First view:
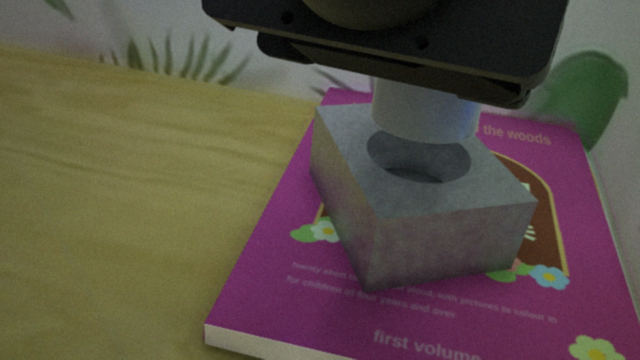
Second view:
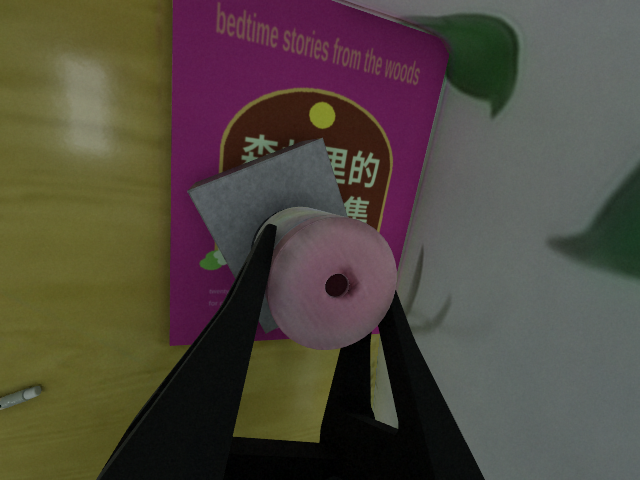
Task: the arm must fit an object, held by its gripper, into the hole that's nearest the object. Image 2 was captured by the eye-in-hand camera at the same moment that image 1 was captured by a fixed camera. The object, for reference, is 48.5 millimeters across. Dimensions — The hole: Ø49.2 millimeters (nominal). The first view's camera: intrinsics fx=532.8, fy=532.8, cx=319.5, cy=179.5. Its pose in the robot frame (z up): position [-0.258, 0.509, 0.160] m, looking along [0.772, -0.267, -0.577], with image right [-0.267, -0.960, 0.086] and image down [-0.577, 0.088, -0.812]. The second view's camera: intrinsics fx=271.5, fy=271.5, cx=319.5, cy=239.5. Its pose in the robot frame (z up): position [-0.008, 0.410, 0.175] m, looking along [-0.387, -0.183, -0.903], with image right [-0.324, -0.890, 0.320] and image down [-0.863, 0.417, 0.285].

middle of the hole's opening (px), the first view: (418, 152)
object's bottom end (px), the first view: (422, 123)
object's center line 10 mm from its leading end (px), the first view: (426, 102)
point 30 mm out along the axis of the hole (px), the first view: (431, 94)
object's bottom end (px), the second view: (299, 252)
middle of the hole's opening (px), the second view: (294, 249)
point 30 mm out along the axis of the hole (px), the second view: (309, 269)
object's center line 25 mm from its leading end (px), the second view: (312, 264)
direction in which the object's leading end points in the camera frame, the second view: [-0.30, -0.16, 0.94]
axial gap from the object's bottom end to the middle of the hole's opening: 14 mm
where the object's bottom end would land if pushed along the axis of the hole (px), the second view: (293, 244)
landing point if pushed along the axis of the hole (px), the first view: (416, 148)
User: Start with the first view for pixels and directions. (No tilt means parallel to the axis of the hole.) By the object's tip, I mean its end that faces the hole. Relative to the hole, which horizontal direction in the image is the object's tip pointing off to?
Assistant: Right
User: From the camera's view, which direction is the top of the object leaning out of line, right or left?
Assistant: Left
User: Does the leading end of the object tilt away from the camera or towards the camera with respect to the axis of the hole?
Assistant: towards
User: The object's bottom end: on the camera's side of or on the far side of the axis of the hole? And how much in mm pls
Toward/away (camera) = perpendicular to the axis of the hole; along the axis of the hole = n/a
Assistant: 3 mm to the far side
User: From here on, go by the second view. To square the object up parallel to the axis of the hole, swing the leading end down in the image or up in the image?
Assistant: up
